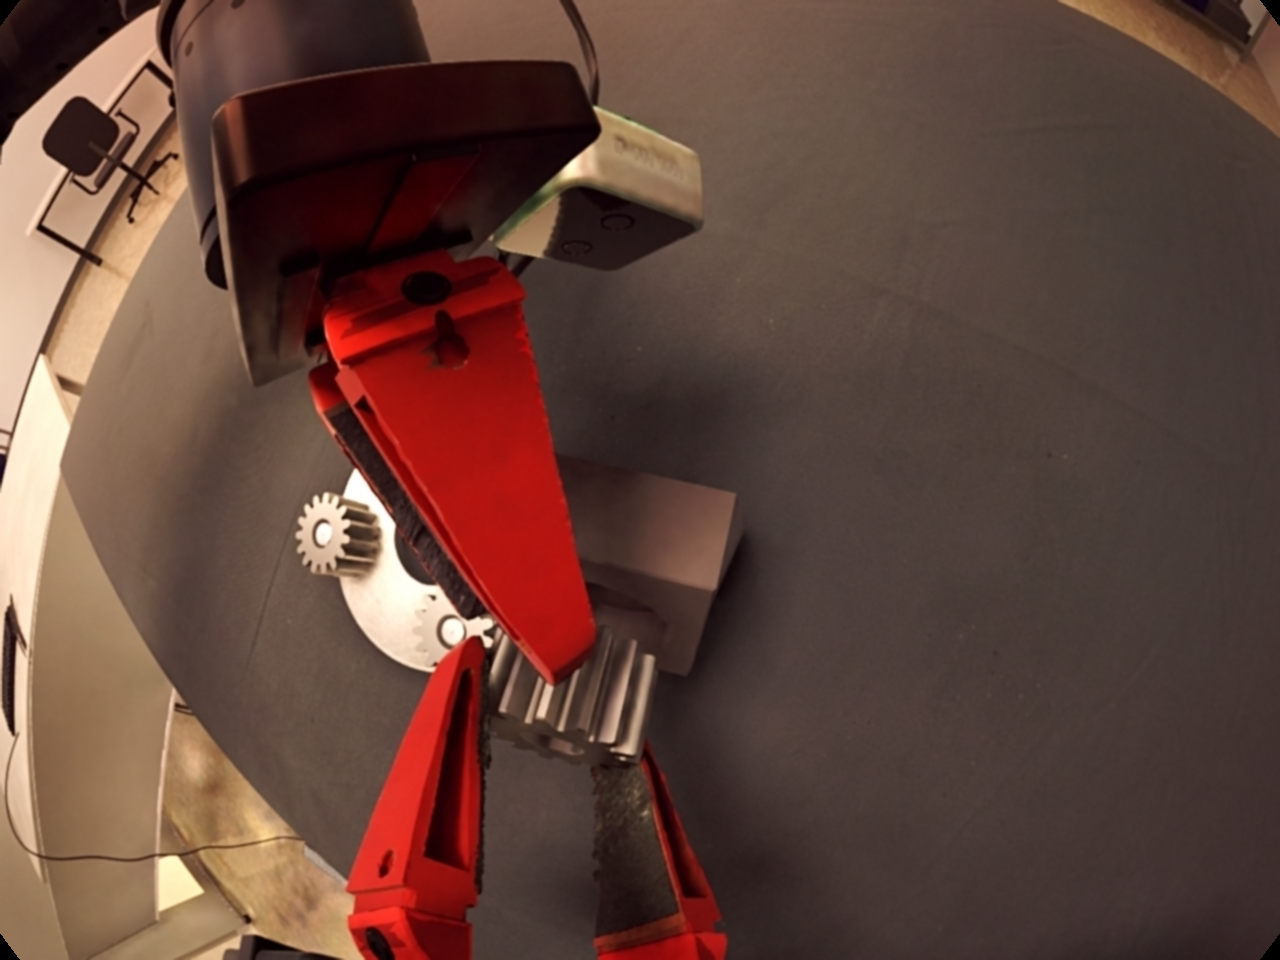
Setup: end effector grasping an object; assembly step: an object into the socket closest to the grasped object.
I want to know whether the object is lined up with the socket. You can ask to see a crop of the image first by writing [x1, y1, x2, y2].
[400, 450, 840, 890]
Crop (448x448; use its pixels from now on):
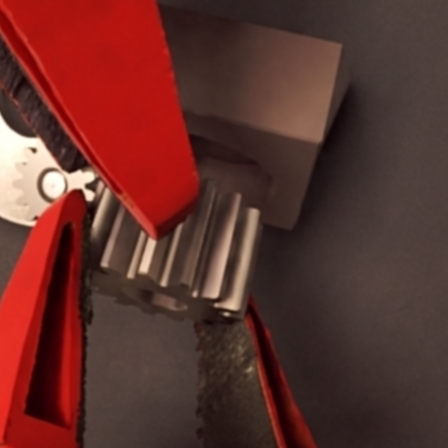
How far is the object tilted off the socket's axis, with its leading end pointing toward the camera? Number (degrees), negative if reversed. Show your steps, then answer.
Leading end at (180, 206)
20 mm back along its center line: (159, 279)
If it were straight, that would be at (154, 278)
The difference has a component of 0.9 px toward the camera
At about 0.75 px/mm, that's 0.9 / 0.75 = 1.2 mm
Its back end leans asin(1.2 / 20) = 3° that way, so its leading end points away from the camera
Answer: -3
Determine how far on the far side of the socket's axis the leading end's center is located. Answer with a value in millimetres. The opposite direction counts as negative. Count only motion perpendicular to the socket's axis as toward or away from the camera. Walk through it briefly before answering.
Leading end at (180, 206), socket at (202, 171)
Gap along the axis ≈ 19.6 mm
Pushed straight in, it lands at (203, 140)
Its miss has a component of 29.0 px toward the camera
Scale that way ≈ 1.43 px/mm
Offset = 29.0 / 1.43 = 20.3 mm
Answer: -20.3
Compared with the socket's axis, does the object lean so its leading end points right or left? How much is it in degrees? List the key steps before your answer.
Leading end at (180, 206)
20 mm back along its center line: (159, 279)
If it were straight, that would be at (154, 278)
The difference has a component of 5.0 px right
At about 4.23 px/mm, that's 5.0 / 4.23 = 1.2 mm
Its back end leans asin(1.2 / 20) = 3° that way, so its leading end points left
Answer: left, 3°
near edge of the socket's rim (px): (214, 140)
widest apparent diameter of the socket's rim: 148 px
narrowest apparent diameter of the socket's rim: 58 px
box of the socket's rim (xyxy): [132, 131, 274, 204]
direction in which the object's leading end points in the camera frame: [0.19, -0.72, 0.66]
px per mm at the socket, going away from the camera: 1.3
